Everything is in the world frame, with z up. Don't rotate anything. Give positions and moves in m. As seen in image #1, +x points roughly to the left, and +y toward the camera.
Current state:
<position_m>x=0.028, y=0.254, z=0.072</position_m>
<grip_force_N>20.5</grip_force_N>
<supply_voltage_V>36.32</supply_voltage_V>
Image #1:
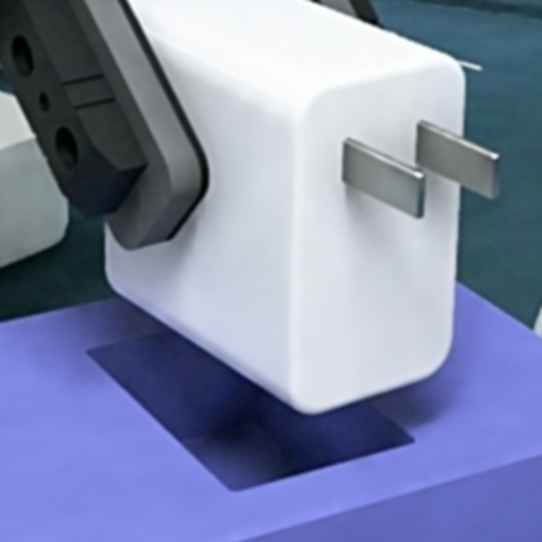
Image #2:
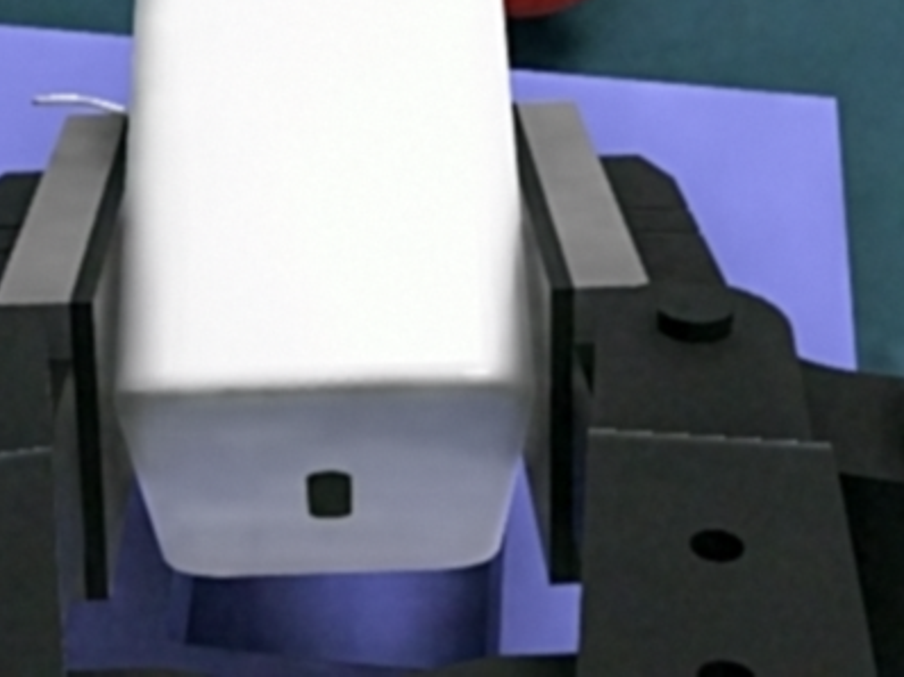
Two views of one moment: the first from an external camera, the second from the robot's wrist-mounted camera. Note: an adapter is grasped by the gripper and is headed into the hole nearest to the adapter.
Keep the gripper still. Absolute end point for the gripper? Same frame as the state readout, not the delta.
x=0.028, y=0.254, z=0.072

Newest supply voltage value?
36.32 V
